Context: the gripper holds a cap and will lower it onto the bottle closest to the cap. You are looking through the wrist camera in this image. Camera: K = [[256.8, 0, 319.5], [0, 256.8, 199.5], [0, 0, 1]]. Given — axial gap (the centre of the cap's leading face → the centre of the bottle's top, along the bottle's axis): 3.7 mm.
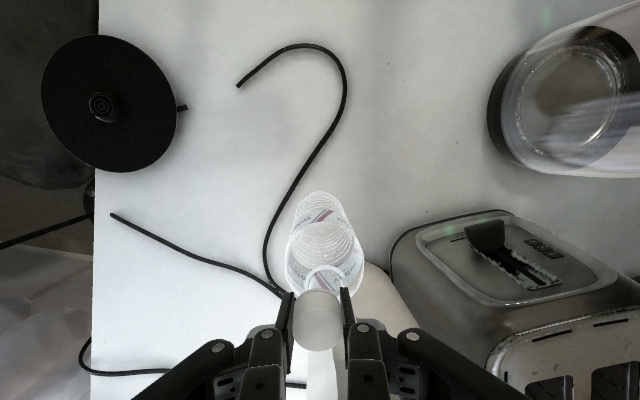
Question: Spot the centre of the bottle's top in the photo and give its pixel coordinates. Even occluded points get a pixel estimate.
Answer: x=326, y=301
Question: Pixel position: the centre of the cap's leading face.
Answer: x=317, y=309
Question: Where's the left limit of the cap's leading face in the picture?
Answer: x=293, y=310
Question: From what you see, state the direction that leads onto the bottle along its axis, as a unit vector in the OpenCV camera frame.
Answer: [-0.02, -0.22, 0.97]
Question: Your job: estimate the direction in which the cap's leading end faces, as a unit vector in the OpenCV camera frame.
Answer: [-0.02, -0.23, 0.97]
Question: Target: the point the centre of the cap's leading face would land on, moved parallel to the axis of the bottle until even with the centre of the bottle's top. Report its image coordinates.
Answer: x=317, y=305
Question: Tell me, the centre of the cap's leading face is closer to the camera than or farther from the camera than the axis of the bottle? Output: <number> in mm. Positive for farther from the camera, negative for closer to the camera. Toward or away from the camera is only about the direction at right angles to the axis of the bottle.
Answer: 2.4
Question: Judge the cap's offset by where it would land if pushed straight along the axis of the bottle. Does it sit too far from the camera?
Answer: Yes.
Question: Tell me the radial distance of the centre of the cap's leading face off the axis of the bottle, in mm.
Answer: 6.5 mm
